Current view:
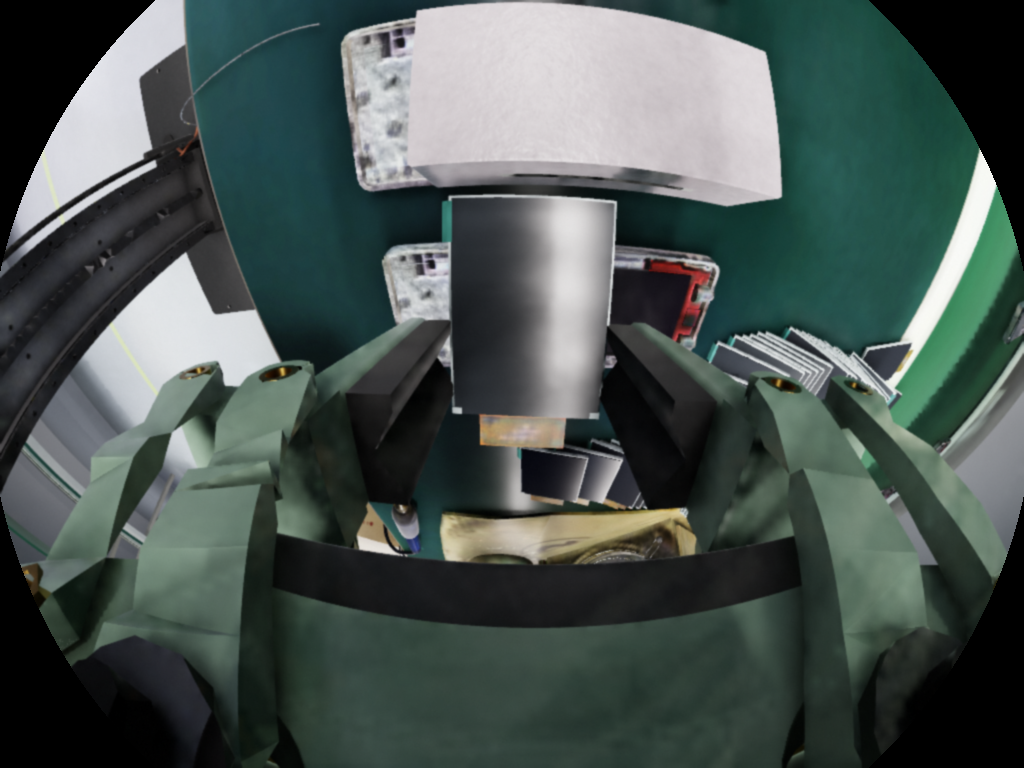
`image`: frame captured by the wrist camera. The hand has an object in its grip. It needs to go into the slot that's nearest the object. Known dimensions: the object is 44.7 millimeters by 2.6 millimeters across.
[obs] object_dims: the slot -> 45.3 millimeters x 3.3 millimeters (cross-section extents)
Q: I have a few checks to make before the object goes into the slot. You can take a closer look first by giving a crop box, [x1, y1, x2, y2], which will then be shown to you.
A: [280, 40, 780, 540]
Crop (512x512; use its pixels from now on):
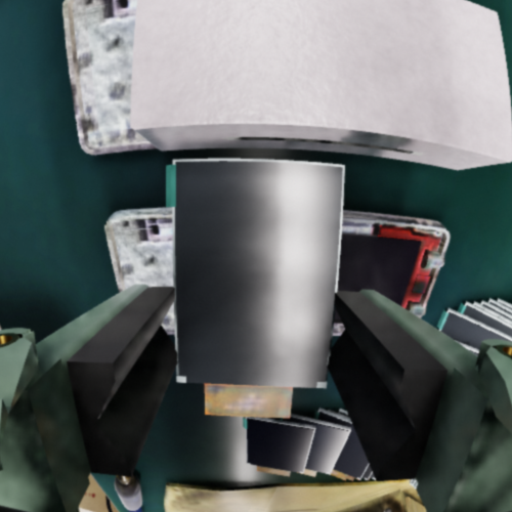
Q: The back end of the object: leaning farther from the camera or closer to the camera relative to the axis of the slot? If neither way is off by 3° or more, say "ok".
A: ok
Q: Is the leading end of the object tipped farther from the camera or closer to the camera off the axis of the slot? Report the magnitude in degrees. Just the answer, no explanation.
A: Closer, 1°
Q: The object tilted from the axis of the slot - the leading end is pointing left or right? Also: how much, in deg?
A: Right, 1°
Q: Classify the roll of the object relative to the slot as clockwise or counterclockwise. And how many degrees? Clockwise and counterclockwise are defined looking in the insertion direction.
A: Counterclockwise, 2°
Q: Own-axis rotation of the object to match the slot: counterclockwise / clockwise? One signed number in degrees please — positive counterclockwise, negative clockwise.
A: -2
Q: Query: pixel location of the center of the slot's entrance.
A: (328, 142)
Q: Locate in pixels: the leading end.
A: (254, 158)
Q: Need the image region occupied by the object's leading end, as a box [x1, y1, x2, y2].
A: [166, 157, 344, 163]
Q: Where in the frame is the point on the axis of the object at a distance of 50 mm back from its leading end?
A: (251, 348)
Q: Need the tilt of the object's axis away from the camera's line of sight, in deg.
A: 81°
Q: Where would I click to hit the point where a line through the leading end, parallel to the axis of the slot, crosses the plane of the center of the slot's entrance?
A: (254, 140)
